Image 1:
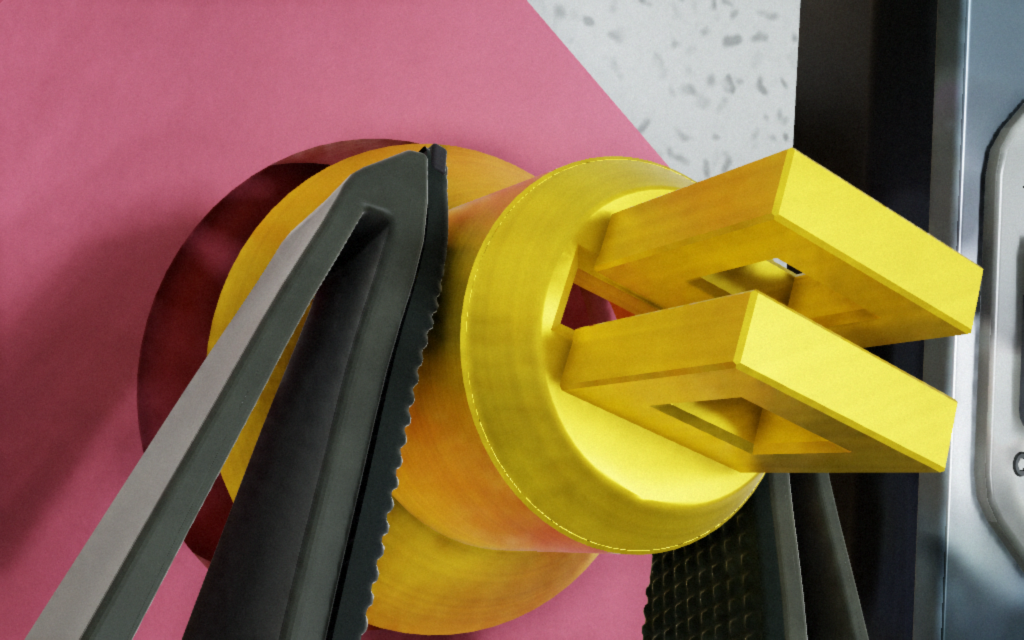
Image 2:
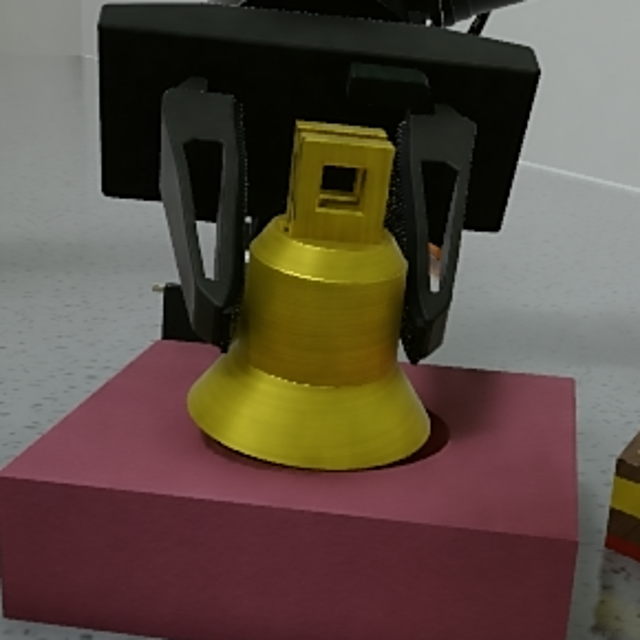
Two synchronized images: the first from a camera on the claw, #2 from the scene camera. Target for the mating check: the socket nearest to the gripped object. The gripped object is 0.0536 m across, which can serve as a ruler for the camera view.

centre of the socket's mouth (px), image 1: [391, 384]
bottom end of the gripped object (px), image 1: [451, 382]
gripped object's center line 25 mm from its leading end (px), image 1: [570, 362]
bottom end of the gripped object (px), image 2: [309, 410]
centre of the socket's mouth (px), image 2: [328, 425]
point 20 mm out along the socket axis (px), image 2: [332, 339]
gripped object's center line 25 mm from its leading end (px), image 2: [323, 303]
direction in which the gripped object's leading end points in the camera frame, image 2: [-0.13, 0.87, 0.48]
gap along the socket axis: 4.5 mm
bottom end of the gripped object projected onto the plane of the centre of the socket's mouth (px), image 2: [309, 429]
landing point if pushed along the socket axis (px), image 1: [433, 380]
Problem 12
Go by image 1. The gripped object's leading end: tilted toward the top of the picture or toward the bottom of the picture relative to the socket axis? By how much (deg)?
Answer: 8 degrees down
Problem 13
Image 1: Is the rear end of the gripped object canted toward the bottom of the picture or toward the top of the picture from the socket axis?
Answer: up
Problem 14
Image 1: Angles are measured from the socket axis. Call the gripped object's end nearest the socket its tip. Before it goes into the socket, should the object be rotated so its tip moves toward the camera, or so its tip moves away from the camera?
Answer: It should be rotated so its tip moves toward the camera.
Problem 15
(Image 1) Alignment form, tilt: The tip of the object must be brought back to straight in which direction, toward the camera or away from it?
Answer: The tip must be brought back 2° toward the camera.
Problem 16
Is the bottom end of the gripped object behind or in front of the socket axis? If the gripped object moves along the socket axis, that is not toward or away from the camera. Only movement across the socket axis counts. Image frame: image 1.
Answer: behind
